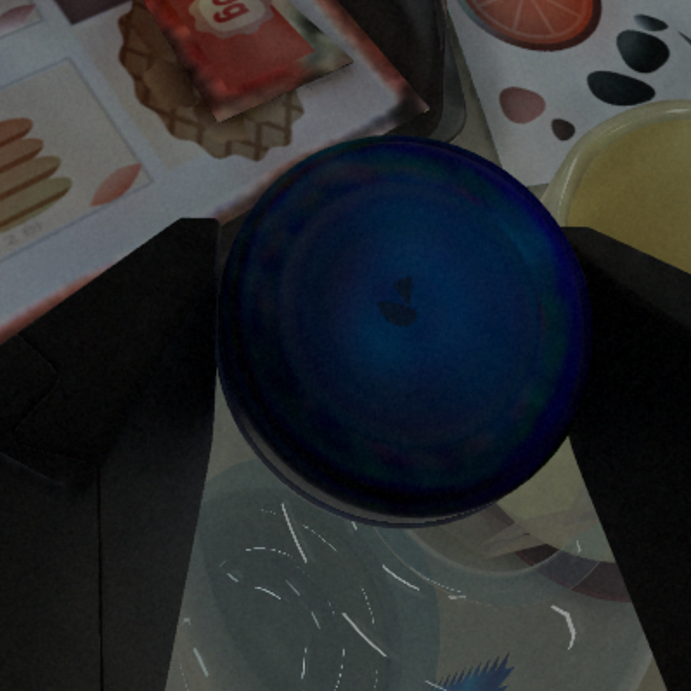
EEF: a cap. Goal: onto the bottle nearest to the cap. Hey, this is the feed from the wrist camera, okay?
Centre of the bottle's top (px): [523, 397]
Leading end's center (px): [385, 341]
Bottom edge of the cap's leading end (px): [396, 528]
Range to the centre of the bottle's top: 12.8 cm
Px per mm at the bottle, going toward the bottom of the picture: 9.5
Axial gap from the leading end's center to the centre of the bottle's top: 14.2 mm
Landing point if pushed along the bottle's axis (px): [353, 388]
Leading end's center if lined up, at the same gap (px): [573, 352]

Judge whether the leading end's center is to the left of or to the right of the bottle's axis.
Left

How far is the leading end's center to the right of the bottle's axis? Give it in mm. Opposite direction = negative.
-18.8

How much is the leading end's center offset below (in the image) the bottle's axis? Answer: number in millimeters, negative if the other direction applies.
-0.2

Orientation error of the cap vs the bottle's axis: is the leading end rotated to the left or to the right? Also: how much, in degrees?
7 degrees right

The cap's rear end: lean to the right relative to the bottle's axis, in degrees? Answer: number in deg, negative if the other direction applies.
-7

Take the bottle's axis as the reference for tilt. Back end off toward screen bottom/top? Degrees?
Toward screen bottom, 10°

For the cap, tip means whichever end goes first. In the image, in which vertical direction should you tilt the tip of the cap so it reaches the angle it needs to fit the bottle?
Down
